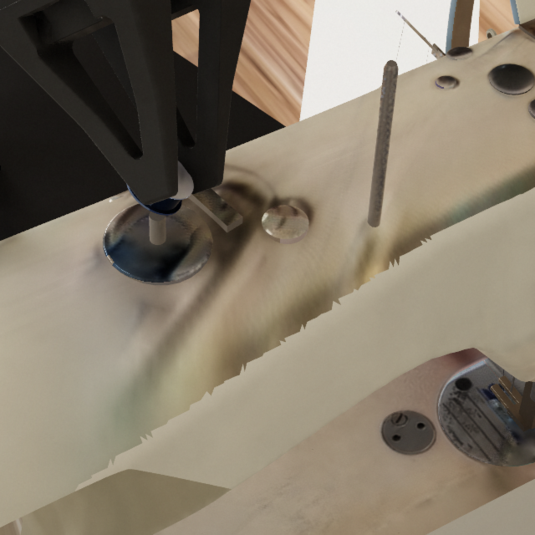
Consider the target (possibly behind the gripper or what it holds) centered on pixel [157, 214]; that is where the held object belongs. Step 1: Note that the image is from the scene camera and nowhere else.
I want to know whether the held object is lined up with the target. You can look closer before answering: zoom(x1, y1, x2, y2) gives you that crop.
zoom(110, 140, 210, 240)
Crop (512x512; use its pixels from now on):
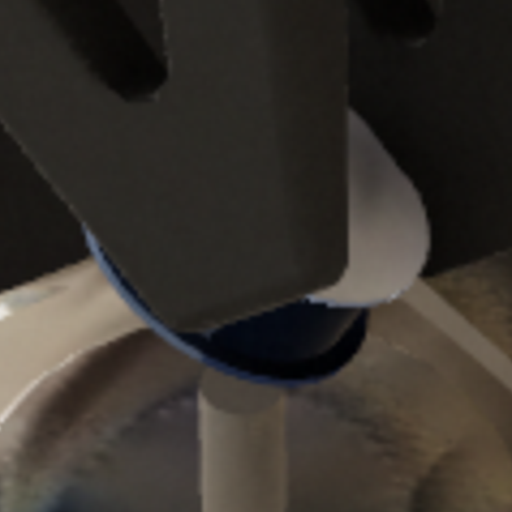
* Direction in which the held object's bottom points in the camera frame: [-0.53, 0.62, 0.59]
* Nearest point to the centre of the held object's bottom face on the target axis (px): (241, 287)

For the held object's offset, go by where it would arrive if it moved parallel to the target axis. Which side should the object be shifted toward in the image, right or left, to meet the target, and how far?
Right, 1 mm
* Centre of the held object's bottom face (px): (223, 262)
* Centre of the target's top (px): (242, 384)
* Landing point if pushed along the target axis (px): (224, 360)

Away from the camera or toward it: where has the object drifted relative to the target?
Away from it

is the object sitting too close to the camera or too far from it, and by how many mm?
too far from the camera, 2 mm

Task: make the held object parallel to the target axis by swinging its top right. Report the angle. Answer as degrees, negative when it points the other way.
-30

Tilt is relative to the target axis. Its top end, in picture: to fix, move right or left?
left

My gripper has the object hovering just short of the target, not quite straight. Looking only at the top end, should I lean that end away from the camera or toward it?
Toward the camera.

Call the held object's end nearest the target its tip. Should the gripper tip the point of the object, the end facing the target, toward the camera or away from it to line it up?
Away from it
